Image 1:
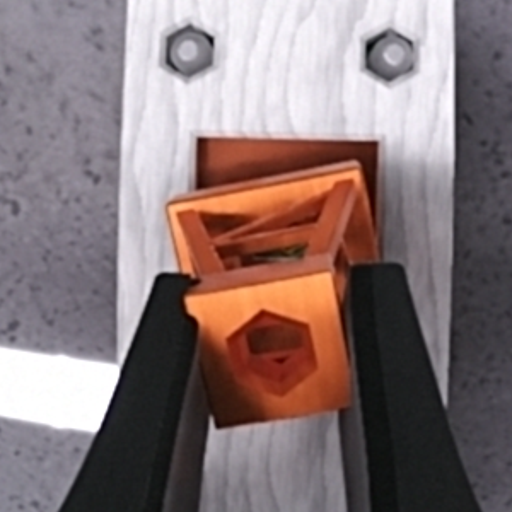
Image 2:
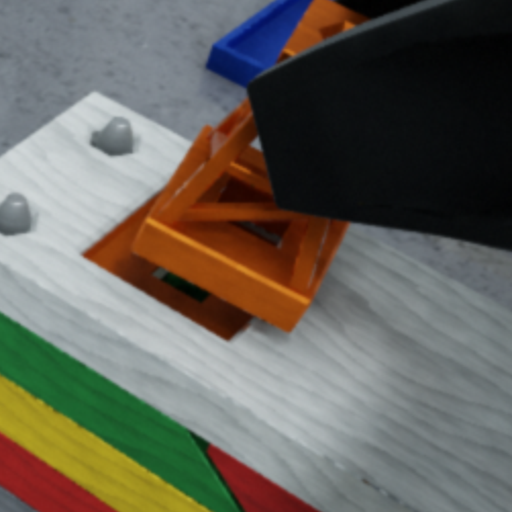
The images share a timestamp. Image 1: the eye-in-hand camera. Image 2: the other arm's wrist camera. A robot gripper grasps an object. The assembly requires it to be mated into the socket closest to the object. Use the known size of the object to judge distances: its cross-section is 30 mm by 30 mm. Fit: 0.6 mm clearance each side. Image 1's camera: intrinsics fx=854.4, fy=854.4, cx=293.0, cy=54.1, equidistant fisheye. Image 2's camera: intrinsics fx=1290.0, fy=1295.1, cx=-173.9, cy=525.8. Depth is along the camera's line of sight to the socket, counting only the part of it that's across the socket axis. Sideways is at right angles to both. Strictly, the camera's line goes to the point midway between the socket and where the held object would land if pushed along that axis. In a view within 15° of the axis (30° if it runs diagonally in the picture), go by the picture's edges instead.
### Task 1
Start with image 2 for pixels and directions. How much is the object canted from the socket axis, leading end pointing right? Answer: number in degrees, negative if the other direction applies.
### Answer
-7
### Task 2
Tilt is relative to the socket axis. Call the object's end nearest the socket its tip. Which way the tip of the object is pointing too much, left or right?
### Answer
It points too much to the left.
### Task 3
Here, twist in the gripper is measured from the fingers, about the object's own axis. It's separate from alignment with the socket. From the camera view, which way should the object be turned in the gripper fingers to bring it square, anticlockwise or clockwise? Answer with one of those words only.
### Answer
clockwise
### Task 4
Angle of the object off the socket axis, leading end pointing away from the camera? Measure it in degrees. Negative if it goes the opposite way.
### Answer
+3
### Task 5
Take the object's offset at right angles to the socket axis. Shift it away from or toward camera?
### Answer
Away
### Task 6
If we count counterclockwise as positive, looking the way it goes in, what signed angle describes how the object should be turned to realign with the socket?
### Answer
-12°
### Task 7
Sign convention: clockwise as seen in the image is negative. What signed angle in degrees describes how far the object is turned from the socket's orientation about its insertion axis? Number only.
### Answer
12
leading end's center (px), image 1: (283, 268)
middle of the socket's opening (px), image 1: (285, 230)
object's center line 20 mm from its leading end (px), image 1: (278, 303)
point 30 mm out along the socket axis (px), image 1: (284, 245)
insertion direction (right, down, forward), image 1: [0.00, 0.14, 0.99]
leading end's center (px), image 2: (236, 243)
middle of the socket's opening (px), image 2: (198, 252)
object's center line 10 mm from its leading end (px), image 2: (261, 200)
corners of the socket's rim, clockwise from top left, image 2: (75, 250), (171, 173), (320, 254), (230, 341)
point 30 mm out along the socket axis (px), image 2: (253, 106)
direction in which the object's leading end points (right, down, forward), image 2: [-0.16, 0.53, 0.84]
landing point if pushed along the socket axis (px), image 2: (225, 268)
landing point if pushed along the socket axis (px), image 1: (283, 264)
